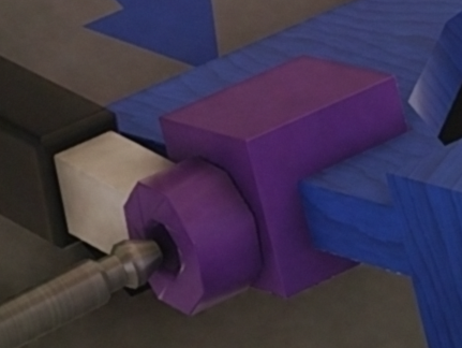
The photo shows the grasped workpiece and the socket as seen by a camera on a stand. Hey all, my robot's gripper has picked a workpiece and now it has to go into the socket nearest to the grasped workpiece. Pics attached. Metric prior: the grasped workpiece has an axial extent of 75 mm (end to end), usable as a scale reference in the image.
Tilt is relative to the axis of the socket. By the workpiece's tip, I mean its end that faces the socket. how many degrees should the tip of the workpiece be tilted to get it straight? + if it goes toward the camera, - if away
-6.1°
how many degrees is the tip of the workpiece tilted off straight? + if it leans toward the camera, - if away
+6.1°
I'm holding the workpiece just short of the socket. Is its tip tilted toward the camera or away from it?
Toward the camera.
